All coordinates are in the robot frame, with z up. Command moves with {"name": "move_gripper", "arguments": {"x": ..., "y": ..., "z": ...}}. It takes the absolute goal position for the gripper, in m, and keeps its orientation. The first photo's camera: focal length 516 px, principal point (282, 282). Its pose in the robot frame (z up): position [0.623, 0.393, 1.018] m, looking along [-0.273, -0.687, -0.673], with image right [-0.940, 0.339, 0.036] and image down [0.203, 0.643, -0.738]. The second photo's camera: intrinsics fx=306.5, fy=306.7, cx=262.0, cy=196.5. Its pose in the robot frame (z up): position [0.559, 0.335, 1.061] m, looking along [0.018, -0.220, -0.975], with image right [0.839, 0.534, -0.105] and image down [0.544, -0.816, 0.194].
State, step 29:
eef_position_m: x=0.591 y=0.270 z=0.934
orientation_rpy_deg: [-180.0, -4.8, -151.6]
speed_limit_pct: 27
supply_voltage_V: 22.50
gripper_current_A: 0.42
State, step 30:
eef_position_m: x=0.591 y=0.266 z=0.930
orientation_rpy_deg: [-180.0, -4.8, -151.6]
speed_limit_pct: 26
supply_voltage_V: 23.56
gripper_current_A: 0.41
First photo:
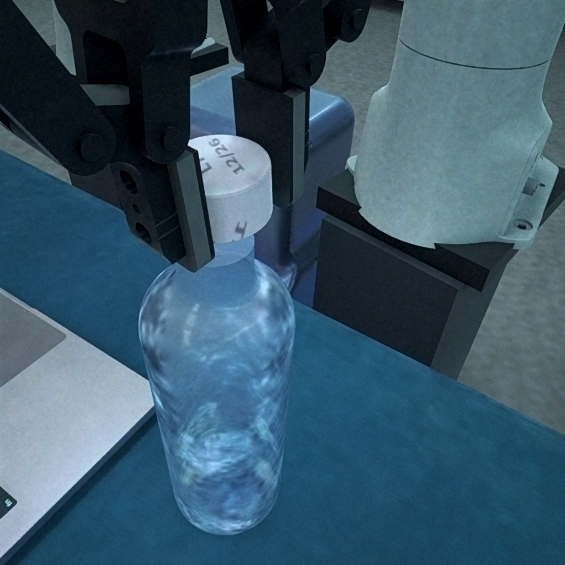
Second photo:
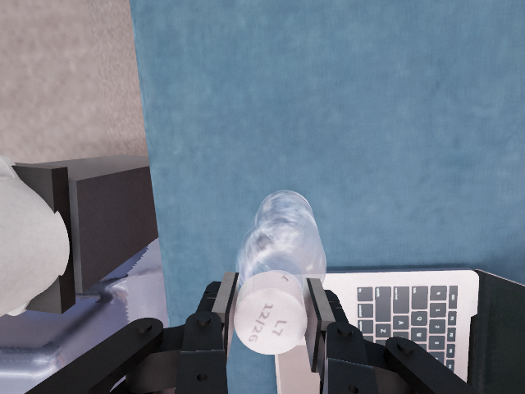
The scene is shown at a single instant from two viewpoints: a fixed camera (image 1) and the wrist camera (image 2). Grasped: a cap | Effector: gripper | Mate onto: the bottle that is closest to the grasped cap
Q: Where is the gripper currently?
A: x=0.591 y=0.266 z=0.930

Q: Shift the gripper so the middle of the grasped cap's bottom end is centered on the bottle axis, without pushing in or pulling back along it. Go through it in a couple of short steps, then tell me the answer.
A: Now at x=0.591 y=0.266 z=0.930
Move by x=0.003 y=0.001 z=0.000
x: 0.591 + 0.003 = 0.594
y: 0.266 + 0.001 = 0.267
z: 0.930 + 0.000 = 0.930
Answer: {"name": "move_gripper", "arguments": {"x": 0.594, "y": 0.267, "z": 0.930}}

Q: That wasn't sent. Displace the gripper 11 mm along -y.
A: {"name": "move_gripper", "arguments": {"x": 0.591, "y": 0.255, "z": 0.930}}
